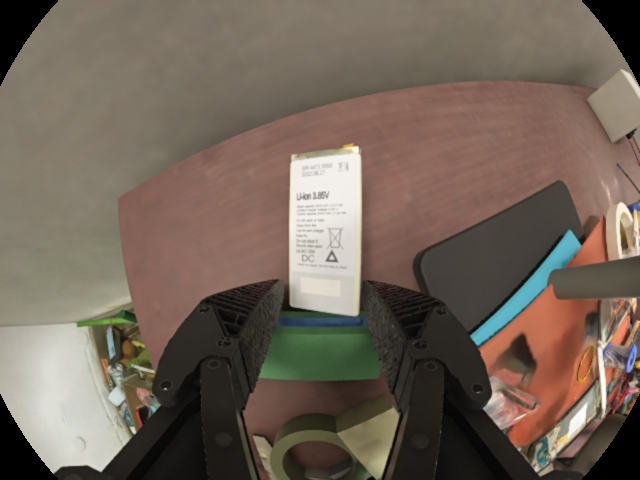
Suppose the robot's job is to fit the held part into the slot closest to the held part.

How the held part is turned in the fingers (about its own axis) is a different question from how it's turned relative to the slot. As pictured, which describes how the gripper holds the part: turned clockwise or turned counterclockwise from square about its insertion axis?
It's held turned clockwise from square.
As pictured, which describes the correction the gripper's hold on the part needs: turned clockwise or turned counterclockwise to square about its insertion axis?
It needs to be turned counterclockwise.
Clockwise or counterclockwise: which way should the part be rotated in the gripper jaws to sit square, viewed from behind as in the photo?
Counterclockwise
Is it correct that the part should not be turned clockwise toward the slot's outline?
Yes
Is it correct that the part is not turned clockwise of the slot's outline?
No
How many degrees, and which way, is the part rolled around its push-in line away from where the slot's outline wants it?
24° clockwise.
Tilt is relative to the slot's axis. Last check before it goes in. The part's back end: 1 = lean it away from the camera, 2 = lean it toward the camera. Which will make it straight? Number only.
2
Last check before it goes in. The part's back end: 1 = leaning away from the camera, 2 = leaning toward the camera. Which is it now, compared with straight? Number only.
1
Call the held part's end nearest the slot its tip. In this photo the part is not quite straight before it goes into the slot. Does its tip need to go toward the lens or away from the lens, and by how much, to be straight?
Away from the lens, 9°
